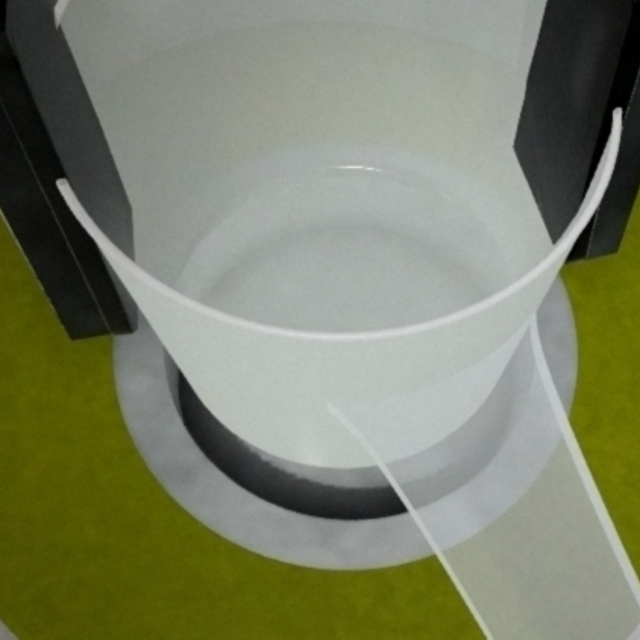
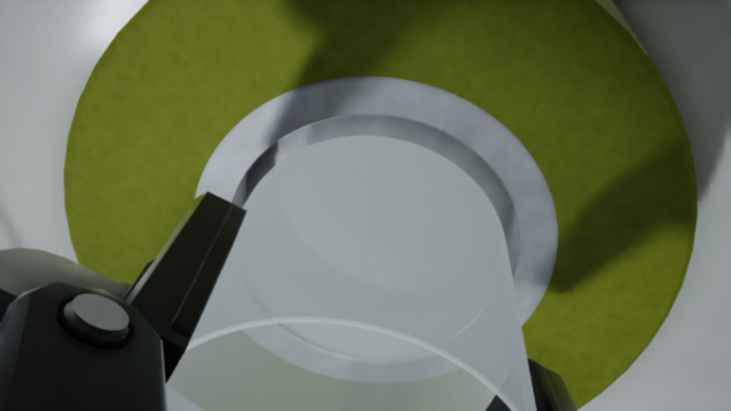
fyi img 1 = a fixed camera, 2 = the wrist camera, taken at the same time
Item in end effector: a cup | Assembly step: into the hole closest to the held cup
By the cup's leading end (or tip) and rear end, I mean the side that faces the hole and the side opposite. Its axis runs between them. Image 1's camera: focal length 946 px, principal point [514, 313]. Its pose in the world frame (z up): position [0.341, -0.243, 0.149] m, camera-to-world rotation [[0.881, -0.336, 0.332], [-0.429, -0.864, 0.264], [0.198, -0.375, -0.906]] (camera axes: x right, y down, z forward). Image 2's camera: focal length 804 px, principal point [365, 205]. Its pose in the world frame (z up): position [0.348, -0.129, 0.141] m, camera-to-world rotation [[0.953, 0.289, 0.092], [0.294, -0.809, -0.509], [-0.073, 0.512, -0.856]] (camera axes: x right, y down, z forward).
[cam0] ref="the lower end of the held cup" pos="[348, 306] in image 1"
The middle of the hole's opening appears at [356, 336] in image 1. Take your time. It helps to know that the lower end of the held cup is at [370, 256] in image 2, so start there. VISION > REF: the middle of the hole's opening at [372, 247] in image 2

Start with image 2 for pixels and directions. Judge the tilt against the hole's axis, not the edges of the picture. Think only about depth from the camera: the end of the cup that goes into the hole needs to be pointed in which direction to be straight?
Toward the camera
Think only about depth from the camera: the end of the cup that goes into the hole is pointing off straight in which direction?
Away from the camera
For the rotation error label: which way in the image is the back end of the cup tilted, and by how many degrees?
Left, 1.8°
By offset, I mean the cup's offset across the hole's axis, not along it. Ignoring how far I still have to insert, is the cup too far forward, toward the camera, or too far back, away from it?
It's too far forward.
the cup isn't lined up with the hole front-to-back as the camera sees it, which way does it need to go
back, away from the camera
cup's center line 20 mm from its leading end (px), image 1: [346, 234]
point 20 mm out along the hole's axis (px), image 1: [365, 274]
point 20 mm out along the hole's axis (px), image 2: [363, 323]
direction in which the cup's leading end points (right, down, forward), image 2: [0.10, -0.47, 0.87]
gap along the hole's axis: 5.9 mm
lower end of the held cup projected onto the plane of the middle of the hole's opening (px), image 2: [373, 236]
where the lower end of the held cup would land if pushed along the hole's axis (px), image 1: [346, 323]
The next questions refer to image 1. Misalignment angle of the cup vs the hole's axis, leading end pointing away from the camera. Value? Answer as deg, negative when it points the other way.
-0.5
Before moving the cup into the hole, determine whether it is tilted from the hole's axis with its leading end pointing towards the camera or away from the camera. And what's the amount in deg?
0.5° towards
